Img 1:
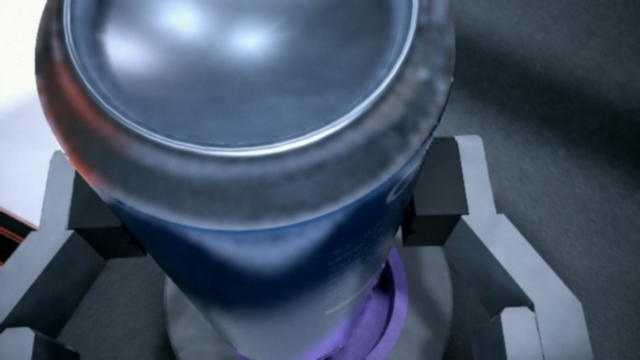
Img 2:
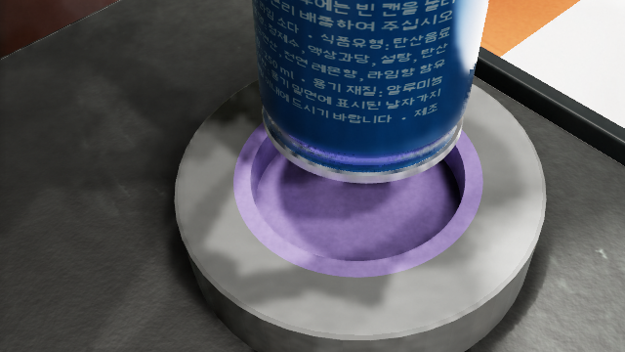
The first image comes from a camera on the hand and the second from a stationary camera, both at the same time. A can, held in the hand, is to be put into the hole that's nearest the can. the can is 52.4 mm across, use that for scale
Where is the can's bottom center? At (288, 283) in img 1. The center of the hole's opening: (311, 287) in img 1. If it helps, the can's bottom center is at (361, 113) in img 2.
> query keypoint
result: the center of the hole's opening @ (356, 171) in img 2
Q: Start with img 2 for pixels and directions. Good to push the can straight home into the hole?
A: No. Tilt the can's rear end 3 degrees to the left and 4 degrees toward the viewer, pivoting on its bottom. Move the can 8.6 mm toward the viewer. Then guide it straight in.
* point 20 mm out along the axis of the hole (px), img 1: (317, 273)
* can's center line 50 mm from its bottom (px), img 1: (279, 231)
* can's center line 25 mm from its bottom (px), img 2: (366, 31)
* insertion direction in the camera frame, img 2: [0.06, 0.65, 0.76]
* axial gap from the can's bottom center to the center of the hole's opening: 13.1 mm
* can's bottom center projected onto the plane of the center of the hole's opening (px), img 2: (361, 147)
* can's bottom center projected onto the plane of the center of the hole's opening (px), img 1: (286, 291)
